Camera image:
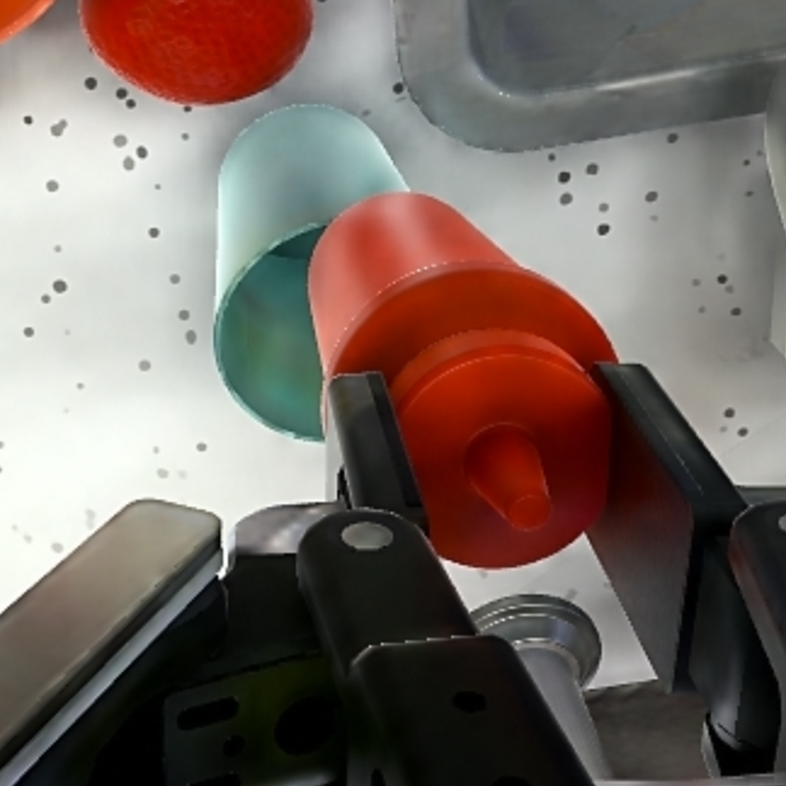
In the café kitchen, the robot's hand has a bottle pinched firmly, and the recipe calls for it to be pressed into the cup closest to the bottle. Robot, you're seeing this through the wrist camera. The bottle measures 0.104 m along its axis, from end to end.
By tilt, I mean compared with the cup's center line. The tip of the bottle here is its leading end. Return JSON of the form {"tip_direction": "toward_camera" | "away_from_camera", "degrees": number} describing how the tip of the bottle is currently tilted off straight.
{"tip_direction": "away_from_camera", "degrees": 15}
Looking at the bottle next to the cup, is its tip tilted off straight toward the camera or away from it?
Its tip is tilted off away from the camera.
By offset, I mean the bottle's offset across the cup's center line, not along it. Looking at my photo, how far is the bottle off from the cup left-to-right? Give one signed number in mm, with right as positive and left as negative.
+11.7 mm
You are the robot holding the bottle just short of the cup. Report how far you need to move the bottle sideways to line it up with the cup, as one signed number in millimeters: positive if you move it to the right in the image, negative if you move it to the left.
-11.7 mm
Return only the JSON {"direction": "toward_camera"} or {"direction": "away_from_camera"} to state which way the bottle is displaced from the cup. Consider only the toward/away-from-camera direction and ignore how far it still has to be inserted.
{"direction": "toward_camera"}
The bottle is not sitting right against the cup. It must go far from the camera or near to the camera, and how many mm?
Far from the camera, by 11.6 mm.
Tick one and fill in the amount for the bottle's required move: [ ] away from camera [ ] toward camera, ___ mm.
Away from camera, 11.6 mm
